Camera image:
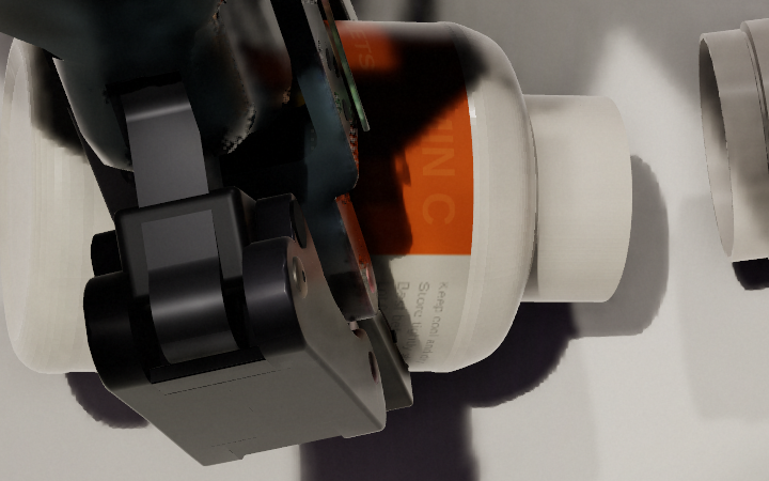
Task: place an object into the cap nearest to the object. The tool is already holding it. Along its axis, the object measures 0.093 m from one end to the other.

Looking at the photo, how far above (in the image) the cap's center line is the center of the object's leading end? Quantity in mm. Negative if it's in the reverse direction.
-5.8
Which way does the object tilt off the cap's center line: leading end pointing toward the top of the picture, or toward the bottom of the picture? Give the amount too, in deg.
8° down
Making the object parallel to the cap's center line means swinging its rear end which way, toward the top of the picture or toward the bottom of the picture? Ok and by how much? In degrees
8° down
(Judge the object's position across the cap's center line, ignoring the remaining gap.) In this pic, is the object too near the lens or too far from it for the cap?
Too near
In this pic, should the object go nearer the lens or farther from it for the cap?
Farther
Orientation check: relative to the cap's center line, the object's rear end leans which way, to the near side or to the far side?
Near side
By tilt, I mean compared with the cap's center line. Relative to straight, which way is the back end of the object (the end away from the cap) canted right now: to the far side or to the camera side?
Camera side
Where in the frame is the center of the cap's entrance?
(715, 148)
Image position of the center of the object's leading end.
(602, 199)
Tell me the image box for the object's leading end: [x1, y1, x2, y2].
[574, 96, 632, 301]
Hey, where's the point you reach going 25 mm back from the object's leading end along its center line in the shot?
(449, 197)
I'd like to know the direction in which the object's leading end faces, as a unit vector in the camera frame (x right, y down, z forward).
[0.97, 0.00, 0.25]
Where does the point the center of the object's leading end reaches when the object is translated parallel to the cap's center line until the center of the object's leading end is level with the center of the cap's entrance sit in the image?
(724, 183)
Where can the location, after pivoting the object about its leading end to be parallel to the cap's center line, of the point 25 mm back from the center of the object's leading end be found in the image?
(446, 218)
